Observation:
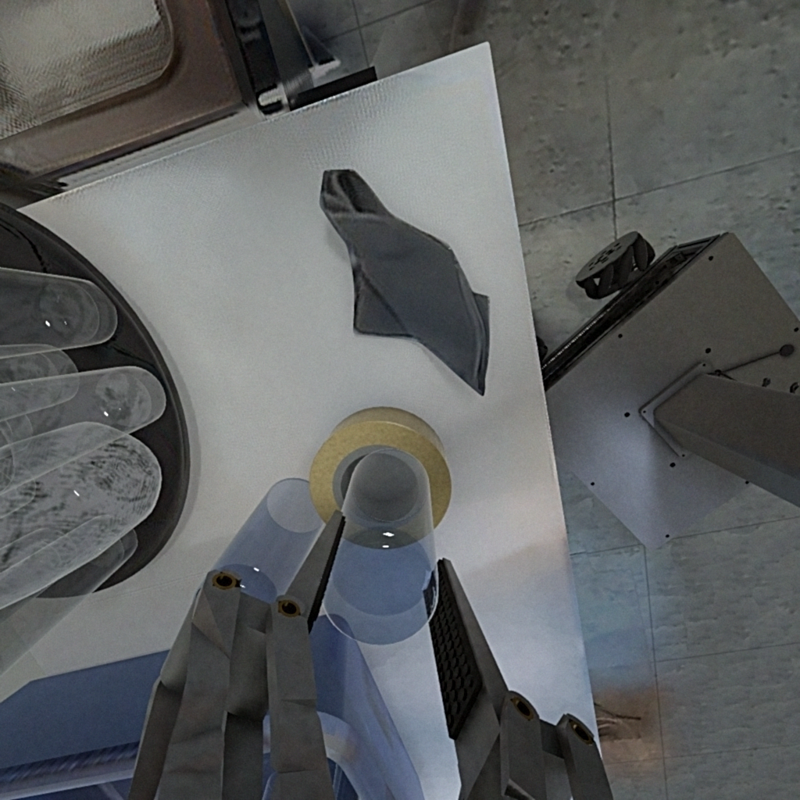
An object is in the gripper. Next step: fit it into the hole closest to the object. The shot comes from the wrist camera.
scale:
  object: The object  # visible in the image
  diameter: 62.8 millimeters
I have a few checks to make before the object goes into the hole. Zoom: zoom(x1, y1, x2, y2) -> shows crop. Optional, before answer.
zoom(340, 340, 680, 680)
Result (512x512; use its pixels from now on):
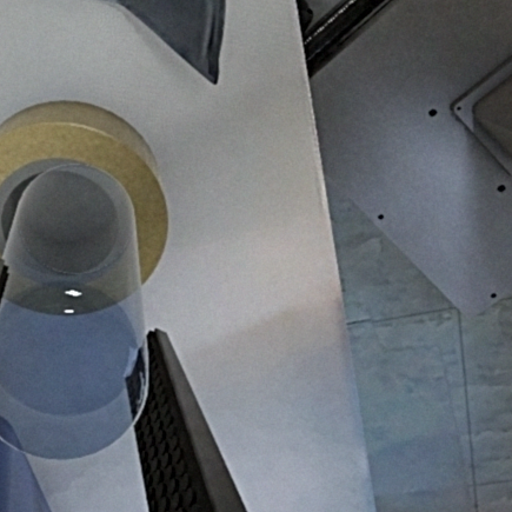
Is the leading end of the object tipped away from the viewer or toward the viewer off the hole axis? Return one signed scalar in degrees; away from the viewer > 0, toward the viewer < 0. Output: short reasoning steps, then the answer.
If it were straight, the object would be seen about 30° from end-on
It's seen about 23° from end-on
Its back end leans 30 - 23 = 7° toward the viewer, so its leading end points away from the viewer
So: 7
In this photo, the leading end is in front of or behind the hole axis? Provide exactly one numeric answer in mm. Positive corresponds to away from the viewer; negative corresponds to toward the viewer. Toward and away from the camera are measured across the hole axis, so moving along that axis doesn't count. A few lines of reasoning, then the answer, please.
Leading end at (75, 219), hole at (59, 224)
Gap along the axis ≈ 3.8 mm
Pushed straight in, it lands at (76, 216)
Its miss has a component of 11.5 px toward the viewer
Scale that way ≈ 1.65 px/mm
Offset = 11.5 / 1.65 = 7.0 mm
So: -7.0
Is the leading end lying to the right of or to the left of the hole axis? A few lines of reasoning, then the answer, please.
Leading end at (75, 219), hole at (59, 224)
Gap along the axis ≈ 3.8 mm
Pushed straight in, it lands at (76, 216)
Its miss has a component of 14.6 px to the right
Scale that way ≈ 1.84 px/mm
Offset = 14.6 / 1.84 = 7.9 mm
So: right
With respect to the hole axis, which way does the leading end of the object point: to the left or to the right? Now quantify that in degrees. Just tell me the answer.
1° left
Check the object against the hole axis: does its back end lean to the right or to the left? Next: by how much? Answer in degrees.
1° right
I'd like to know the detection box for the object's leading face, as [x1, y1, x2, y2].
[17, 163, 134, 274]
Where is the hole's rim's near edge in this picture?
(69, 171)
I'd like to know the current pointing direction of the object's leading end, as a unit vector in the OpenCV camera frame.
[0.01, -0.15, 0.99]
